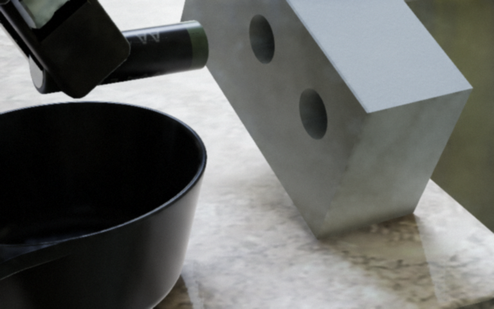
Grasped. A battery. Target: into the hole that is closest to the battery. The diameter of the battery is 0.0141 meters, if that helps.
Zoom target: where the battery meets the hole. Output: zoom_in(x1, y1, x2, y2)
zoom_in(110, 0, 410, 300)
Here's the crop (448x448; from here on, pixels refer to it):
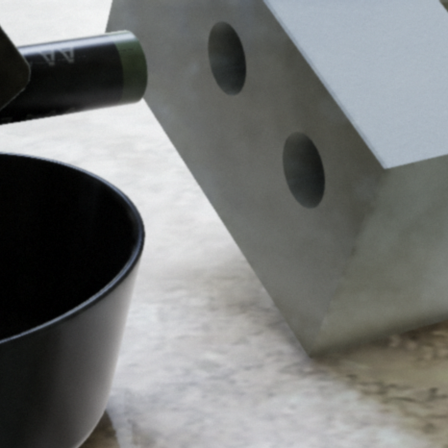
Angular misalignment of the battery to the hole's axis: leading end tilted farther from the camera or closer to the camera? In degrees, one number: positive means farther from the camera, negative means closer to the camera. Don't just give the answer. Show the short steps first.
Leading end at [137, 65]
20 mm back along its center line: [42, 80]
If it were straight, that would be at [43, 84]
The difference has a component of 0.2 px farther from the camera
At about 2.08 px/mm, that's 0.2 / 2.08 = 0.1 mm
Its back end leans asin(0.1 / 20) = 0° that way
So: 0
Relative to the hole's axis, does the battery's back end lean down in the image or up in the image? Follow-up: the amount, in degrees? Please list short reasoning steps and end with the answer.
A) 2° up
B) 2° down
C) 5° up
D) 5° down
Leading end at [137, 65]
20 mm back along its center line: [42, 80]
If it were straight, that would be at [43, 84]
The difference has a component of 4.2 px up in the image
At about 5.33 px/mm, that's 4.2 / 5.33 = 0.8 mm
Its back end leans asin(0.8 / 20) = 2° that way, so its leading end points down in the image
So: A
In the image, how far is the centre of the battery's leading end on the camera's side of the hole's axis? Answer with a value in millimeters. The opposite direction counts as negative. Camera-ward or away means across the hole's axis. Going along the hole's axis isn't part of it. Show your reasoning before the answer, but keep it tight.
Leading end at [137, 65], hole at [226, 58]
Gap along the axis ≈ 24.8 mm
Pushed straight in, it lands at [247, 44]
Its miss has a component of 23.0 px closer to the camera
Scale that way ≈ 2.4 px/mm
Offset = 23.0 / 2.4 = 9.6 mm
So: +9.6
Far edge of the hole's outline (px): [209, 61]
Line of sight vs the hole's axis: 61°
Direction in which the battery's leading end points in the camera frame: [0.88, -0.17, 0.45]
